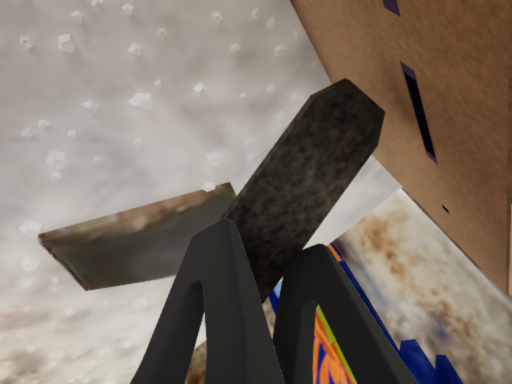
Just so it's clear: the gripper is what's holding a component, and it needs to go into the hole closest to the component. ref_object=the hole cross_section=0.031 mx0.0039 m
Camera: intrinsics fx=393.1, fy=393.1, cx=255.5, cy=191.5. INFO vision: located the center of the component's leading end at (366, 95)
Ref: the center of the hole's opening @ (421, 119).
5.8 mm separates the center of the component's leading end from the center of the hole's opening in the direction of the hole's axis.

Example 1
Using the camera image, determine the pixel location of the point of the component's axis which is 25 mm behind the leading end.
(307, 175)

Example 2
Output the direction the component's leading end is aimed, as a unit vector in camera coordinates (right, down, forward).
[0.56, -0.80, -0.22]

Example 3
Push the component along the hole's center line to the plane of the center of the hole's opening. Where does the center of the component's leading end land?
(385, 80)

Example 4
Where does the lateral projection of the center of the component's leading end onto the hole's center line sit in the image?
(401, 134)

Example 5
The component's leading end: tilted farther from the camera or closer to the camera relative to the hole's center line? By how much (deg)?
6° closer

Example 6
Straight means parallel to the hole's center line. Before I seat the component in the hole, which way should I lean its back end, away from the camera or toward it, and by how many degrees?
Toward the camera, by 6 degrees.

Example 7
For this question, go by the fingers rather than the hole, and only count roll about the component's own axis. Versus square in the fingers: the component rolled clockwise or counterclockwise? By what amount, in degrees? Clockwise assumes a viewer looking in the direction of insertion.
1° counterclockwise

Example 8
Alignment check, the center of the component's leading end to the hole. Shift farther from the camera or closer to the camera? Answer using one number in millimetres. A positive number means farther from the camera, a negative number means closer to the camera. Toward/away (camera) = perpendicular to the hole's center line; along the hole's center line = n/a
-4

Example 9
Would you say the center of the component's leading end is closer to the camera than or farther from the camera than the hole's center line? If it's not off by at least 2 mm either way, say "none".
farther

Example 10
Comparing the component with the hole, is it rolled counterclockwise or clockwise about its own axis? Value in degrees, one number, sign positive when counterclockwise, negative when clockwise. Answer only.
9

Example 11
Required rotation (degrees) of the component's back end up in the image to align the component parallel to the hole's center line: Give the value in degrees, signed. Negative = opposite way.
17

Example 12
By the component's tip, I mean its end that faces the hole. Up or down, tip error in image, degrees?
Up 17°
